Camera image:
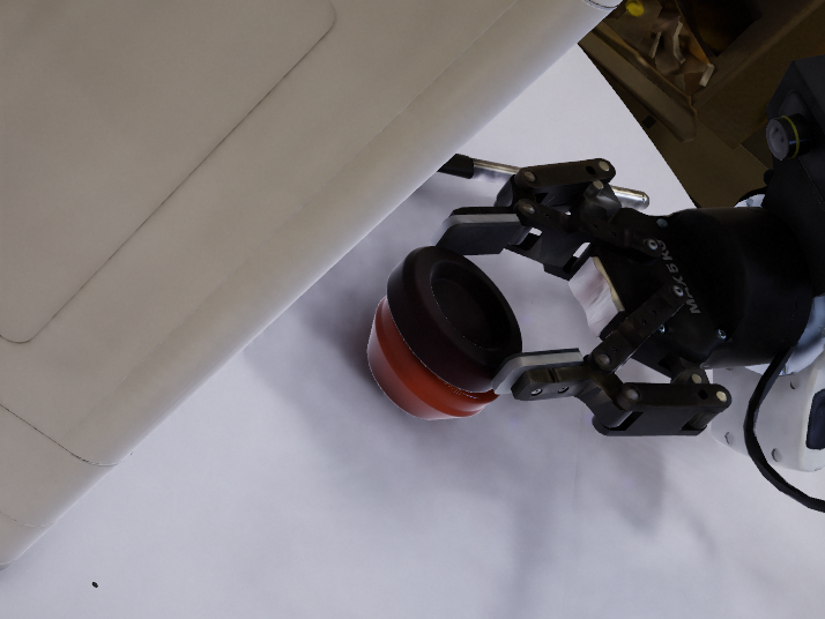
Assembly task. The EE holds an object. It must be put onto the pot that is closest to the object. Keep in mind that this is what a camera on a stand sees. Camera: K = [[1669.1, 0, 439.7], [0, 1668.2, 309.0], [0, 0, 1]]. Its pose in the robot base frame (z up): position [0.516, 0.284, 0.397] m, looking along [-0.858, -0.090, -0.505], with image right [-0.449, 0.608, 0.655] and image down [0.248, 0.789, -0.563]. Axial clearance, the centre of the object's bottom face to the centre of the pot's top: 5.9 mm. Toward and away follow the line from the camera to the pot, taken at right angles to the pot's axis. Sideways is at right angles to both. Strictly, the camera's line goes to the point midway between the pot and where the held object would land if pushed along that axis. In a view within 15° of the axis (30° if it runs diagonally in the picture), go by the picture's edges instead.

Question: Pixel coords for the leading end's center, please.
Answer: [443, 328]
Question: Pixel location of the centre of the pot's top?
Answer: [452, 337]
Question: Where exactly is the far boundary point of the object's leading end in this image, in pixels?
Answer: [472, 304]
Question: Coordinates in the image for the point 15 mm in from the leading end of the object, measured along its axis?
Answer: [467, 308]
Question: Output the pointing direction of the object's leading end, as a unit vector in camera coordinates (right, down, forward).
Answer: [-0.67, 0.55, 0.50]
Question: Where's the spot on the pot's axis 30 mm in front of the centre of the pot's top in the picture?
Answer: [499, 297]
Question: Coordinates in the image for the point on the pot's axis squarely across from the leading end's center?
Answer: [461, 329]
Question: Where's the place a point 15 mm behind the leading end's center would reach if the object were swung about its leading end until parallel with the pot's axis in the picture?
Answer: [467, 308]
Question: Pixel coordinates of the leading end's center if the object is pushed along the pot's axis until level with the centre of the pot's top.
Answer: [434, 335]
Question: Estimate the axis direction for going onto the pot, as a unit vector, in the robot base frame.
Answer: [0.00, 0.00, -1.00]
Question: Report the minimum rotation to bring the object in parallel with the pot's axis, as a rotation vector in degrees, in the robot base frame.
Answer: [1, 1, 0]
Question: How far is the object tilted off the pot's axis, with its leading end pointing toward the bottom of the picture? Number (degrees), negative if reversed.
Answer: -1
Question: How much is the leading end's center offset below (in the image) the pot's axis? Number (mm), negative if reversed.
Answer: -5
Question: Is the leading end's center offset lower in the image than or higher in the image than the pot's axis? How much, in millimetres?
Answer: Higher, 5 mm
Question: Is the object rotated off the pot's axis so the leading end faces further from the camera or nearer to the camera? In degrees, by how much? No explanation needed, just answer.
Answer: 0°
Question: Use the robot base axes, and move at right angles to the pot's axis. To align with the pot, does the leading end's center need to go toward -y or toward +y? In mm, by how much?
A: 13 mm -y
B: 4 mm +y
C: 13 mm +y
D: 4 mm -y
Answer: B
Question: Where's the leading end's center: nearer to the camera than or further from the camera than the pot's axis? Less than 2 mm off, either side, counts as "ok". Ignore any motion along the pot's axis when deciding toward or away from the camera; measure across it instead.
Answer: Nearer
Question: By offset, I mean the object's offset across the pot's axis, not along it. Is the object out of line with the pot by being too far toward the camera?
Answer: Yes
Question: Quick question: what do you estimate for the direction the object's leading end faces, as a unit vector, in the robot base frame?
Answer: [0.01, -0.01, -1.00]
